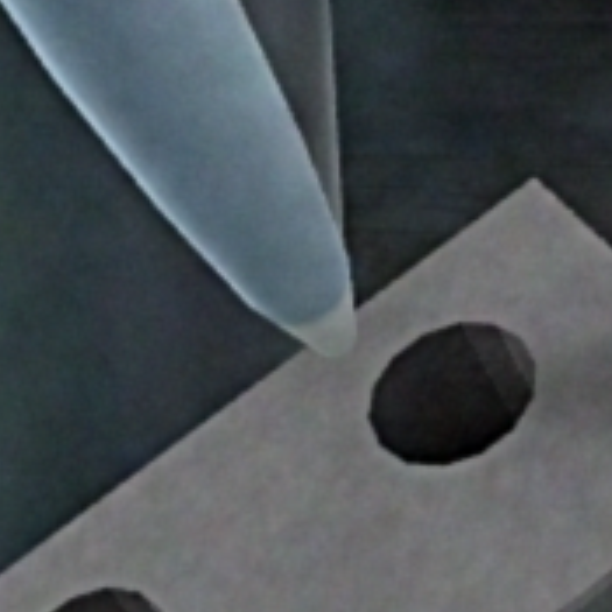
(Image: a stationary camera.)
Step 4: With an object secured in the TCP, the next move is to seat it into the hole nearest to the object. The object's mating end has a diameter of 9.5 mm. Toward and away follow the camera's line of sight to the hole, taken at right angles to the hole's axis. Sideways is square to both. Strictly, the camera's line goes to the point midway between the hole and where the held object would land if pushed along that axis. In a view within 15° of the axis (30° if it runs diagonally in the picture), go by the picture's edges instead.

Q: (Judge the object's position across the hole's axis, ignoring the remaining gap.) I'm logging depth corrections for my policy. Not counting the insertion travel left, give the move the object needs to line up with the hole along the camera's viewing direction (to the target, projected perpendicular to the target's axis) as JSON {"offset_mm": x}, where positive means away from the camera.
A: {"offset_mm": -1.9}
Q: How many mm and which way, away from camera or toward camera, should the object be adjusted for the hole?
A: 1.9 mm toward the camera.
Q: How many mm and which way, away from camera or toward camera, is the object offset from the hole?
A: 1.9 mm away from the camera.
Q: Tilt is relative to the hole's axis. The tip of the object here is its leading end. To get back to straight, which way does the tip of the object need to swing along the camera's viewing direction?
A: Toward the camera
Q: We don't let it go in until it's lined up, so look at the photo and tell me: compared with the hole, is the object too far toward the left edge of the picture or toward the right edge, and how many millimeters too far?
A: Toward the left edge, 4.5 mm
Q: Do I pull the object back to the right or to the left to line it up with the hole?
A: right
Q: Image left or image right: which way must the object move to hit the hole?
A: Image right
